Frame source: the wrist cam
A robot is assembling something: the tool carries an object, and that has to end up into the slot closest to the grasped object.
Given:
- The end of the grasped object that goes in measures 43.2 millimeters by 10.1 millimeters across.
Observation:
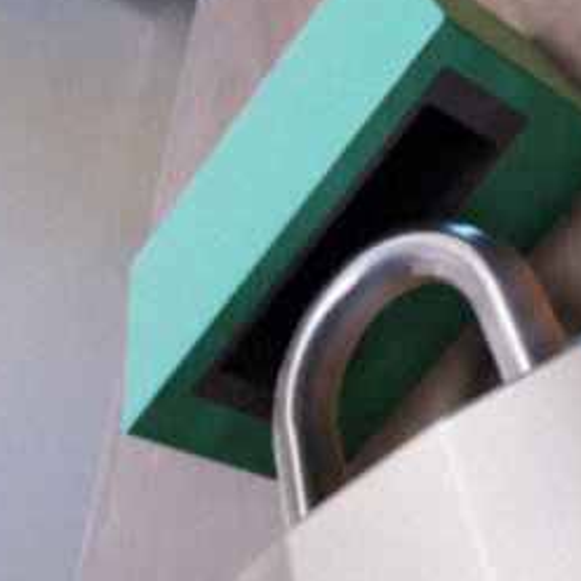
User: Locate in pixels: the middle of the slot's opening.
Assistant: (355, 260)
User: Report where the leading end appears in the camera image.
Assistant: (367, 253)
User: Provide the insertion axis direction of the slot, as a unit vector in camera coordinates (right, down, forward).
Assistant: [-0.26, -0.45, 0.86]
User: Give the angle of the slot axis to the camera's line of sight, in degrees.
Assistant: 38.1°
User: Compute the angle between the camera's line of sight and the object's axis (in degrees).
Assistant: 48.7°
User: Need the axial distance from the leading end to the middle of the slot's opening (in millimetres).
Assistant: 2 mm
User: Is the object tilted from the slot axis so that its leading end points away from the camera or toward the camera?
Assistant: Toward
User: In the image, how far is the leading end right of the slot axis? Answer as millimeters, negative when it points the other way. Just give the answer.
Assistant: +2
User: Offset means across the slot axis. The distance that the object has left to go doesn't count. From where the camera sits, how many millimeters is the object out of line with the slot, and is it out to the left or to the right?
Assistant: 2 mm, to the right
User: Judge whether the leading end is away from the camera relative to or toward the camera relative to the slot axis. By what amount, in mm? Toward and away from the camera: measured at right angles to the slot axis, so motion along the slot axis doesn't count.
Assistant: Toward, 2 mm
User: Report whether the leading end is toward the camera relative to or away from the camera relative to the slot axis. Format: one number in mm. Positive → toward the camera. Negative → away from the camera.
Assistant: +2
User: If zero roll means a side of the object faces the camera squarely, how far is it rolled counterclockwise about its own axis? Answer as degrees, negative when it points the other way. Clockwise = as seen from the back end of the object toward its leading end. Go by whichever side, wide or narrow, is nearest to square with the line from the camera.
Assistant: +30.5
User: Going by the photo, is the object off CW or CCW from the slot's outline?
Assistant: It's off 9.1° CW.
